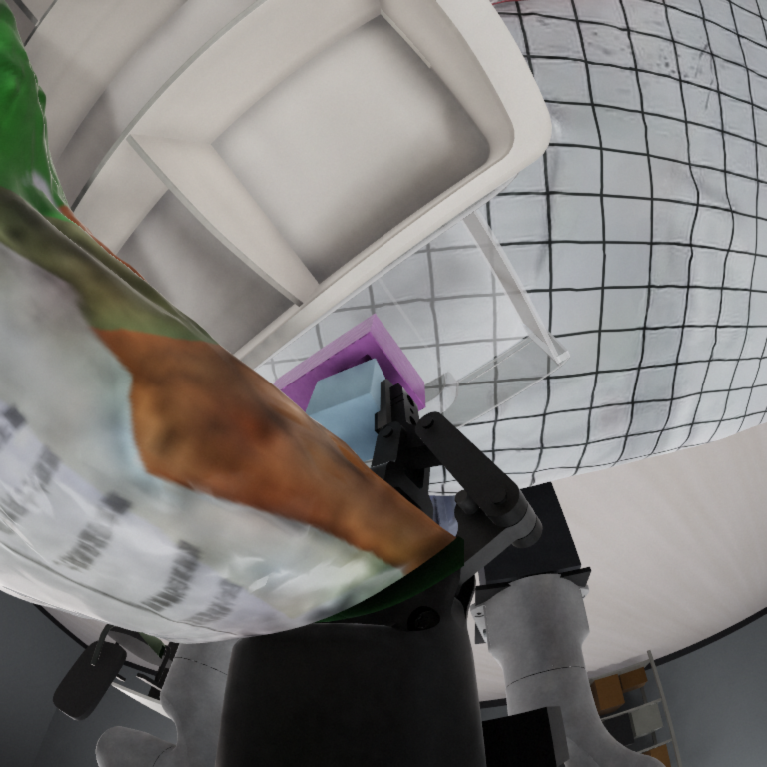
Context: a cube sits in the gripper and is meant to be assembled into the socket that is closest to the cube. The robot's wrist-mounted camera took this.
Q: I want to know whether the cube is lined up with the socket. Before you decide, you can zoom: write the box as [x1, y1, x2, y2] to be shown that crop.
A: [280, 300, 460, 480]
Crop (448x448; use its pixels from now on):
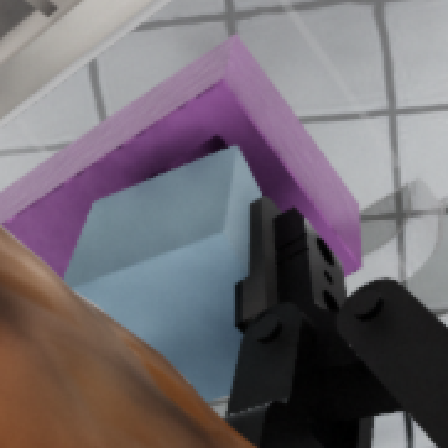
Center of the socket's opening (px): (200, 234)
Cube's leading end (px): (199, 237)
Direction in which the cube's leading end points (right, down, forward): [0.05, -0.50, 0.87]
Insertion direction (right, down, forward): [0.07, -0.47, 0.88]
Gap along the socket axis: 8.3 mm
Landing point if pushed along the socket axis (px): (203, 219)

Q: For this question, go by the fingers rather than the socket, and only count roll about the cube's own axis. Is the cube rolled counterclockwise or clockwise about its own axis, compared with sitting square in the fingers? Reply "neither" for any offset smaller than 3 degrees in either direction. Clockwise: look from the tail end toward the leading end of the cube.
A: Clockwise

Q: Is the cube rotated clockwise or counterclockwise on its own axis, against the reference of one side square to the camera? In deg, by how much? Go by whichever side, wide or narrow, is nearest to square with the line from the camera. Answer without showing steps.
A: Counterclockwise, 36 degrees

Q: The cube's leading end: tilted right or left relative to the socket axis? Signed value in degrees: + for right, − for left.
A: -1

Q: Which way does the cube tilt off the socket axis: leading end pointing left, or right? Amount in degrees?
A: Left, 1 degree

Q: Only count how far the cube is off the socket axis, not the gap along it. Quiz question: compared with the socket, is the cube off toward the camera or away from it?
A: Toward it

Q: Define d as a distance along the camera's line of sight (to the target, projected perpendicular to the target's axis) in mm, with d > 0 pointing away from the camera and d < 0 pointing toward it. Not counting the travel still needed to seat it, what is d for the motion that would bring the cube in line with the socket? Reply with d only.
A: 4.1

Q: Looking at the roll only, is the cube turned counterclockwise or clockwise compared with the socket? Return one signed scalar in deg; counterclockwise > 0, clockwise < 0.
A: -10

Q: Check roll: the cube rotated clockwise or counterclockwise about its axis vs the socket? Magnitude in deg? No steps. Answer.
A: Clockwise, 10 degrees
